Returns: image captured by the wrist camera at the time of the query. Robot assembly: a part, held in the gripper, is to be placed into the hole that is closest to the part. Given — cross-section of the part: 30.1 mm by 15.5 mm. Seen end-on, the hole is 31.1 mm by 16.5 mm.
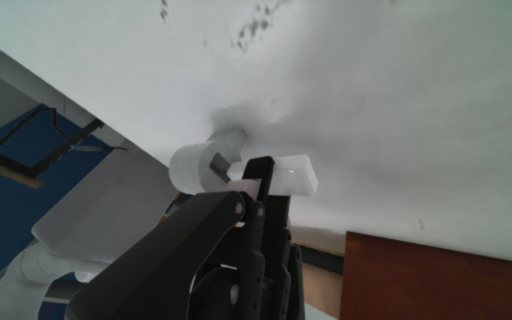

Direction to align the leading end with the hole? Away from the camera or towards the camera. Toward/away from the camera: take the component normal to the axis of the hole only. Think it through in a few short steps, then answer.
Leading end at [236, 178], hole at [223, 169]
Gap along the axis ≈ 3.3 mm
Pushed straight in, it lands at [234, 178]
Its miss has a component of 11.0 px away from the camera
Scale that way ≈ 0.79 px/mm
Offset = 11.0 / 0.79 = 13.9 mm
Answer: Towards
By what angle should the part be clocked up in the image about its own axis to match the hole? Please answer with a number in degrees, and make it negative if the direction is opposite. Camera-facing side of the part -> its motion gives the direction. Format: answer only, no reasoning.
-9
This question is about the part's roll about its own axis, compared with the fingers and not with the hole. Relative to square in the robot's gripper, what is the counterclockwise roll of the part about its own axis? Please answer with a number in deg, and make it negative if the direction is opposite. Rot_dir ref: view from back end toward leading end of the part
-9
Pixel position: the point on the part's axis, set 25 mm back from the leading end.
[258, 177]
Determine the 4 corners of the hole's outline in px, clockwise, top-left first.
[217, 150], [237, 171], [229, 186], [207, 166]
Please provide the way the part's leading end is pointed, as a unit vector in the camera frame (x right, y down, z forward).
[-0.81, 0.09, 0.59]
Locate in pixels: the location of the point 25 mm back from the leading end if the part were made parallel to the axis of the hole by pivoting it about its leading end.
[258, 179]
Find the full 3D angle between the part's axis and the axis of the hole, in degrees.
4
